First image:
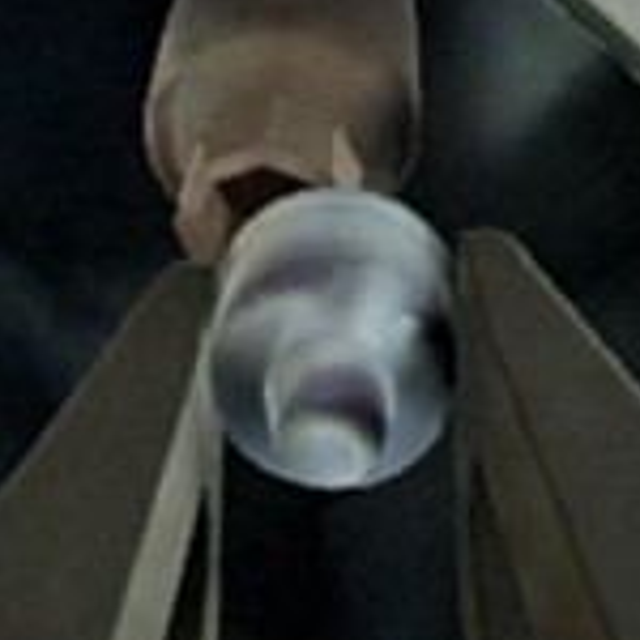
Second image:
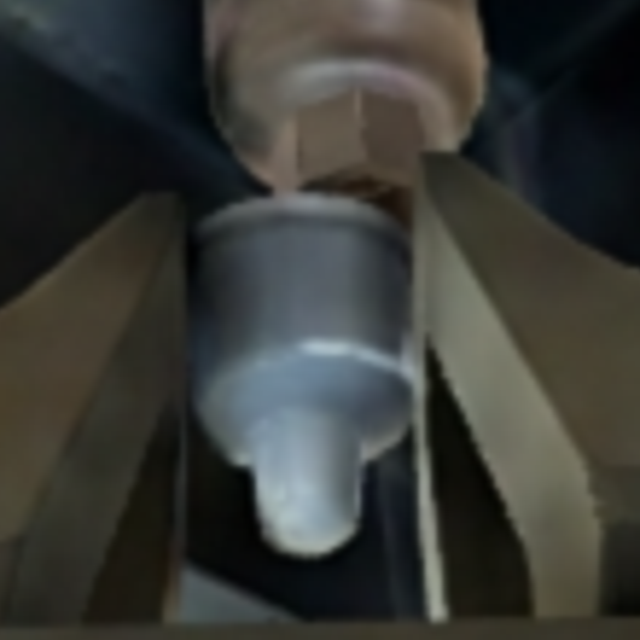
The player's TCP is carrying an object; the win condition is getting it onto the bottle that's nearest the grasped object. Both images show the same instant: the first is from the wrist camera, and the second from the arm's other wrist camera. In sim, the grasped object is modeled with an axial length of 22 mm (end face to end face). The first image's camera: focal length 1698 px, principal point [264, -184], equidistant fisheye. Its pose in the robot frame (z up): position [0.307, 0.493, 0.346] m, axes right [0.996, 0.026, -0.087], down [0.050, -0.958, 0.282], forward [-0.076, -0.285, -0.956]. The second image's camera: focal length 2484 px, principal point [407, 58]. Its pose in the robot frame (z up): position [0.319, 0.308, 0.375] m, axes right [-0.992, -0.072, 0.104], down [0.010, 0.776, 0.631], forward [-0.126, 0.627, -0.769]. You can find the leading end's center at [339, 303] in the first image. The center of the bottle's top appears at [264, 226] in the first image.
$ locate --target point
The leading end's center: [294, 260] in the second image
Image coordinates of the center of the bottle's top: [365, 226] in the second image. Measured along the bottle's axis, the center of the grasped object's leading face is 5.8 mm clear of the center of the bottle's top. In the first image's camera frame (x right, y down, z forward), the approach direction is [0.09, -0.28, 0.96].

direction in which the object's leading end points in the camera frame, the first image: [0.06, -0.09, 0.99]
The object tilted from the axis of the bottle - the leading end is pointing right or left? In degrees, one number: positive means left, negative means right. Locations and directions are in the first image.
0
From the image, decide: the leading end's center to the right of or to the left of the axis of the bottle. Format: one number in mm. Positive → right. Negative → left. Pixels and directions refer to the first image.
6
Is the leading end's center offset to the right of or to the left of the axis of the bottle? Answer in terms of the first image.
right
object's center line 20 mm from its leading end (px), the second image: [307, 511]
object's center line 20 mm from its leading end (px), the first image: [332, 431]
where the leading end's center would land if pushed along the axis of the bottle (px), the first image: [343, 259]
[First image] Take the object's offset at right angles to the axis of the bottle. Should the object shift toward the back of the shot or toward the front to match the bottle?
Toward the front
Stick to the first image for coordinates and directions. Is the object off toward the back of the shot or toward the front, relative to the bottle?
Toward the back
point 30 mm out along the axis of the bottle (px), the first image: [216, 495]
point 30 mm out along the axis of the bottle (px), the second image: [408, 547]
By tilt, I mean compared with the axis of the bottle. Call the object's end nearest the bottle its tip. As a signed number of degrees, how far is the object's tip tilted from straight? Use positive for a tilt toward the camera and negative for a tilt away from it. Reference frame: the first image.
-11°
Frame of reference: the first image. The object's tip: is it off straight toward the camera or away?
Away, by 11°.
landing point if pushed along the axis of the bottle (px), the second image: [289, 204]
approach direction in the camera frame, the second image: [-0.10, -0.63, 0.77]
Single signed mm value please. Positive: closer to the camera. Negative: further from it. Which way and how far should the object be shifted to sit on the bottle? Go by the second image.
-3
